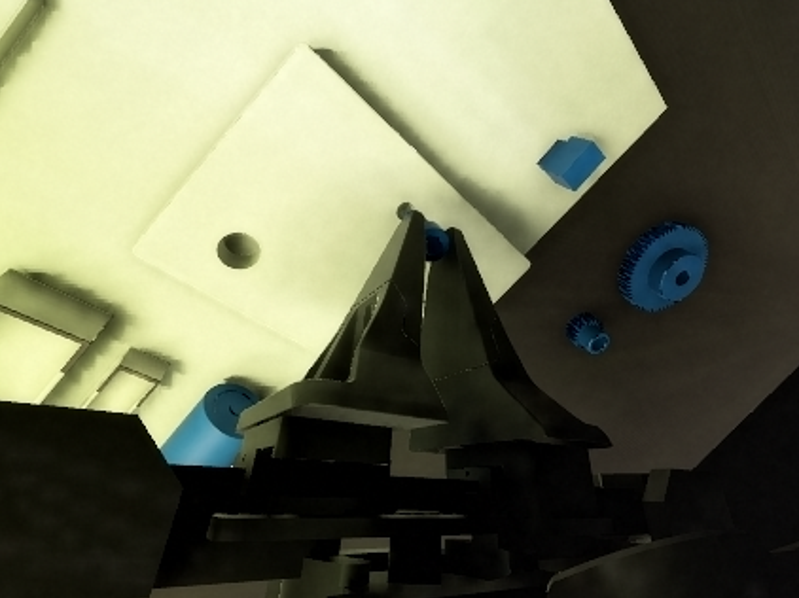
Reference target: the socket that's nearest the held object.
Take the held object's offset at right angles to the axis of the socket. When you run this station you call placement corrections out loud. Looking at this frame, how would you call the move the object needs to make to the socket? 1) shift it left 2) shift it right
2
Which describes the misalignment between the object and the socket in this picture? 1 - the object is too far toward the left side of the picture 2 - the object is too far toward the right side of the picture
1
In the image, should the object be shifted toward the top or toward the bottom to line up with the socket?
Toward the bottom
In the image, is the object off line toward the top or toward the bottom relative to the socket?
Toward the top
